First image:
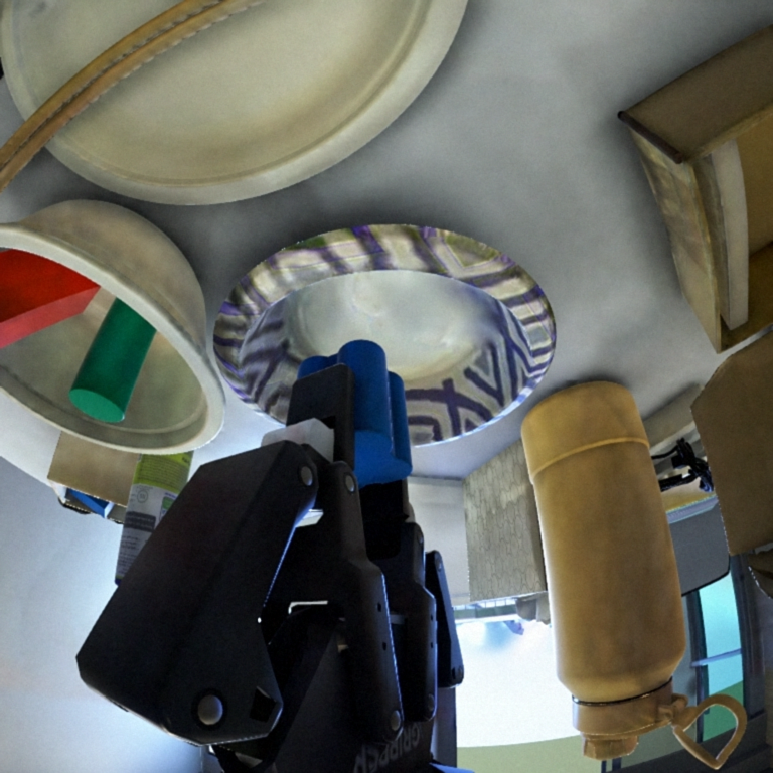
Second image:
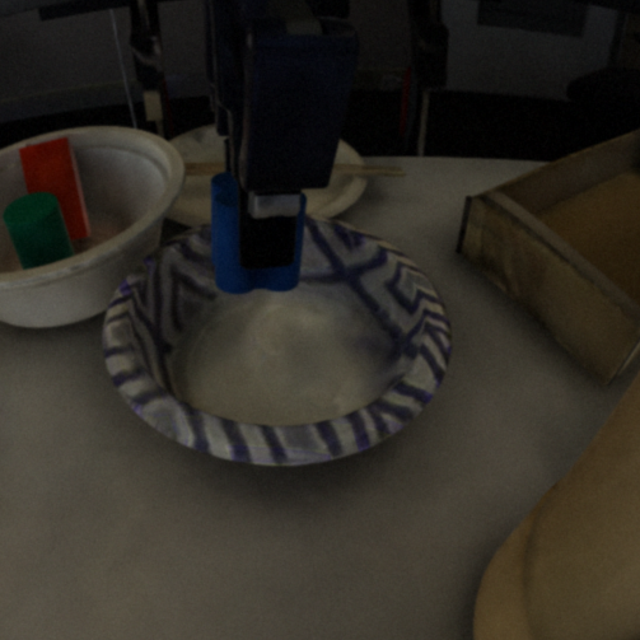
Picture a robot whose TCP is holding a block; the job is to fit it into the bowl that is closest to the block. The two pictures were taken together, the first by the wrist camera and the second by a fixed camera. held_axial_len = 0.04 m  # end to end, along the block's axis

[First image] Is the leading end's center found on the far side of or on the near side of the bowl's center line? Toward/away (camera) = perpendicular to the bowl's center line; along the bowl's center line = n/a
near side

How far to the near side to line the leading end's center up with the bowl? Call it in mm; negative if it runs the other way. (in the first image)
-12.0

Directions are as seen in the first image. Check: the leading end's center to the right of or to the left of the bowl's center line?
left

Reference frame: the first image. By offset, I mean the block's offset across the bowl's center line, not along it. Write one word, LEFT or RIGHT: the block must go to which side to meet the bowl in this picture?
RIGHT

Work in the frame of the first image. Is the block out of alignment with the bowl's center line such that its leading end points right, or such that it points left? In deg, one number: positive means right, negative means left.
-1

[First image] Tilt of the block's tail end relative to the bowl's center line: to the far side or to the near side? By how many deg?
8 degrees to the near side
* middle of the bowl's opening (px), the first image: (385, 385)
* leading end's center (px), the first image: (351, 379)
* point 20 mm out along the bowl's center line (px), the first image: (385, 426)
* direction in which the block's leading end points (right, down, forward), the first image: [-0.05, -0.75, 0.66]
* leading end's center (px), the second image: (254, 269)
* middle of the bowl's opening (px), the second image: (277, 302)
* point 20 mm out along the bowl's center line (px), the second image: (277, 266)
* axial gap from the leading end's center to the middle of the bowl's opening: 5.3 mm
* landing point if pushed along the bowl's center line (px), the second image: (254, 279)
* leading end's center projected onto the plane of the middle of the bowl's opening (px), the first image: (352, 368)

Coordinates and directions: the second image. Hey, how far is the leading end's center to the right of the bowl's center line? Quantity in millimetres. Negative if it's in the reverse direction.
-9.5
